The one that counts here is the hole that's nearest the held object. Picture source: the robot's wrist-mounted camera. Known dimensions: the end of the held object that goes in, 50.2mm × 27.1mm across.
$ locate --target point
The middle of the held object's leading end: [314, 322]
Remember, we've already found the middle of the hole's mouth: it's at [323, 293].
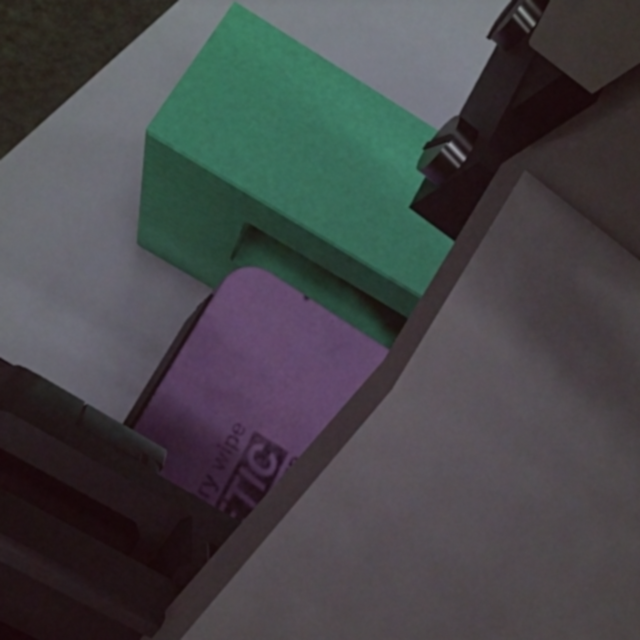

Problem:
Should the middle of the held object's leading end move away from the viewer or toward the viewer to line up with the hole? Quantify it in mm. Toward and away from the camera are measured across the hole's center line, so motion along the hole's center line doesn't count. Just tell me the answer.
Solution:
23.0 mm away

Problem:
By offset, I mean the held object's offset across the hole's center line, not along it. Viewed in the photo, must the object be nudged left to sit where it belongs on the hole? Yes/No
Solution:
Yes

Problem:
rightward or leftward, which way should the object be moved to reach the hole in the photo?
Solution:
leftward

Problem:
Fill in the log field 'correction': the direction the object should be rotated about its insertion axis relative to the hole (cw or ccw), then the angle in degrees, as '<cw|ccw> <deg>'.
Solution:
ccw 7.2

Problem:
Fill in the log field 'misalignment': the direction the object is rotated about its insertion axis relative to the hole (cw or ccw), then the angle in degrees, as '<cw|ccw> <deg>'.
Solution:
cw 7.2

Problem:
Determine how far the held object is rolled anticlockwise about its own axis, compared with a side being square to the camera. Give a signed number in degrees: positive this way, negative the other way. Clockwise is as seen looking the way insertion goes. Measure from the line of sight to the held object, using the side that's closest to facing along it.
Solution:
-13.8

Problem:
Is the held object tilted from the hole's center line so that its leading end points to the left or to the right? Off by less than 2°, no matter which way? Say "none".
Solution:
none

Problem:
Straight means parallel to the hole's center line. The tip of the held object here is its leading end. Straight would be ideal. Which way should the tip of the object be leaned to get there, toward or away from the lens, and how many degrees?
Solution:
Toward the lens, 3.4°
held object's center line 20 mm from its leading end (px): [275, 396]
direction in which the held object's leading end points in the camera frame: [0.43, -0.82, 0.38]
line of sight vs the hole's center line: 69.4°
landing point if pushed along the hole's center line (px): [345, 266]
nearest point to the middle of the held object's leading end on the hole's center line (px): [295, 343]
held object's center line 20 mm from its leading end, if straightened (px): [274, 397]
